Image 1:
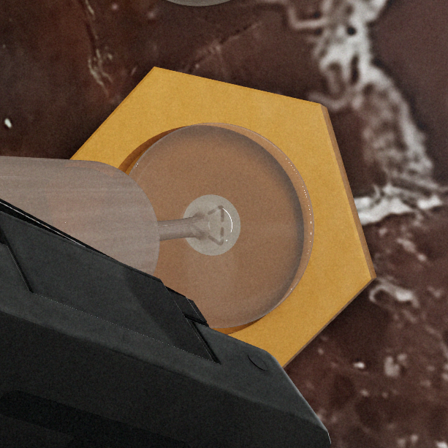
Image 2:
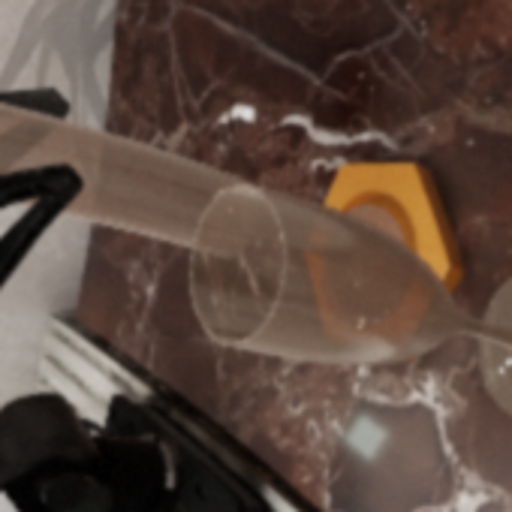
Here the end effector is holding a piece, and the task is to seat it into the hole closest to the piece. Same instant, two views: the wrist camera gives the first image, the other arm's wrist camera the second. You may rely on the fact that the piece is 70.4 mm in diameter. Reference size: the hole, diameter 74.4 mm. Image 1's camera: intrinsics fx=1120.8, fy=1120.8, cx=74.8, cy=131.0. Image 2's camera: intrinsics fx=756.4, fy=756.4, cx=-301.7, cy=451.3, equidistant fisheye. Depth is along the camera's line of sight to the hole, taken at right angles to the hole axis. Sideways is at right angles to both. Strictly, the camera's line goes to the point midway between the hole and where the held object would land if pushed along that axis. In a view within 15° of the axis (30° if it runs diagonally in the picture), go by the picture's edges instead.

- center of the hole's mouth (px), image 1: (197,230)
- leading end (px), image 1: (212,224)
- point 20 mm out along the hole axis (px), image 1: (181,231)
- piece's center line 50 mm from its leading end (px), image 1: (160,230)
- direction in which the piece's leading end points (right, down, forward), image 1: [0.43, 0.04, 0.90]
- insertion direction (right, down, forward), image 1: [0.37, 0.08, 0.93]
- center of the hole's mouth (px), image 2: (370,255)
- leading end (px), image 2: (363,266)
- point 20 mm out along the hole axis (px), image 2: (348,248)
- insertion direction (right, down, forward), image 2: [1.00, 0.05, -0.01]
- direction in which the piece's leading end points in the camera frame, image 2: [0.99, 0.13, -0.01]
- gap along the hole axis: 5.5 mm
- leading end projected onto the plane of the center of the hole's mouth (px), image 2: (369,268)
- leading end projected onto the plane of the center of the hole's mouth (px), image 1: (216,224)
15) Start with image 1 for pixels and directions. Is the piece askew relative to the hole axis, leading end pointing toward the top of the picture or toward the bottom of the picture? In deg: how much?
up, 2 deg
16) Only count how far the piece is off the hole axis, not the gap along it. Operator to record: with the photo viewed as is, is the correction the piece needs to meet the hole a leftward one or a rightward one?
Leftward
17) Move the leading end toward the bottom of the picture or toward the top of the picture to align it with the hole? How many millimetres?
down, 2.1 mm
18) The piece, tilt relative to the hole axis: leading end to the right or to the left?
right
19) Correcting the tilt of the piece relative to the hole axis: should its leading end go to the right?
no
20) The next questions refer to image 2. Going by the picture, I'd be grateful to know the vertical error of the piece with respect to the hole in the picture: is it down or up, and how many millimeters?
Down, 7.2 mm
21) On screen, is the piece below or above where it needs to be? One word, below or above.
below
